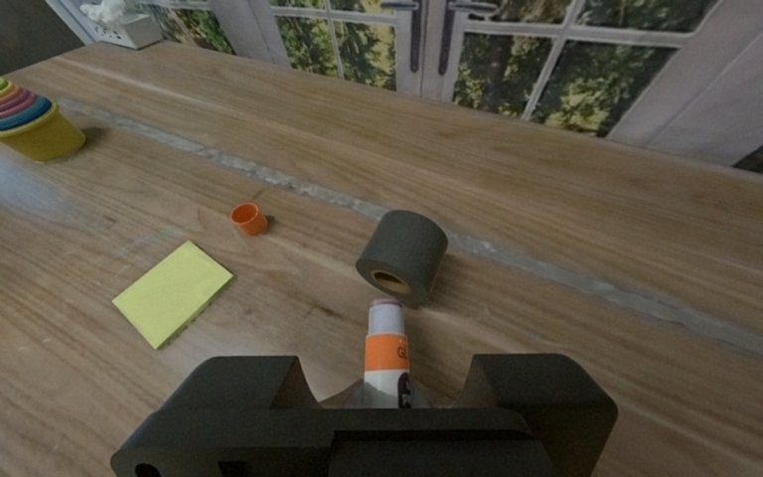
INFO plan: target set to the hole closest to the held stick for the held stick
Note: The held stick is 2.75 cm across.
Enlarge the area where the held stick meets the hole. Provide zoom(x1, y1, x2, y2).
zoom(250, 250, 460, 460)
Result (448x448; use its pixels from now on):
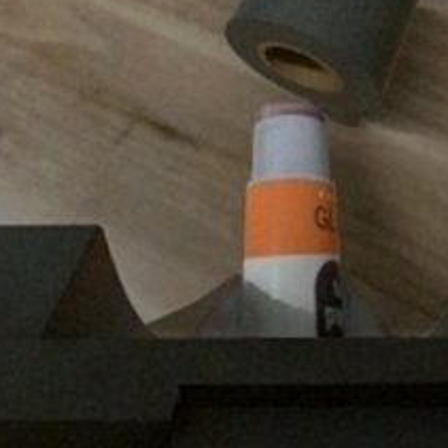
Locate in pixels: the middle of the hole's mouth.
(299, 68)
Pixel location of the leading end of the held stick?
(289, 112)
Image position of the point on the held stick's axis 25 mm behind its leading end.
(290, 189)
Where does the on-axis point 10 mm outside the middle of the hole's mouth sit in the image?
(287, 92)
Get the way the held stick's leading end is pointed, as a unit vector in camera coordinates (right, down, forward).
[0.00, -0.79, 0.61]
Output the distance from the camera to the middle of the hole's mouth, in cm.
18.4 cm
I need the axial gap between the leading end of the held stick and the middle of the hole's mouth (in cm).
1.62
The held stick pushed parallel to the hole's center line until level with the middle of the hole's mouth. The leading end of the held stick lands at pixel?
(308, 71)
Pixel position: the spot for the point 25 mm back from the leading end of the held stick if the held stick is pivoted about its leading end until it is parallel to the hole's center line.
(256, 182)
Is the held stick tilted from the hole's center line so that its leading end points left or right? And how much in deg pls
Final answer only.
24° left
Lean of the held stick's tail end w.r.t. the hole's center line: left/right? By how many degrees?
24° right
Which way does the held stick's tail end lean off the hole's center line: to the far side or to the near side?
near side
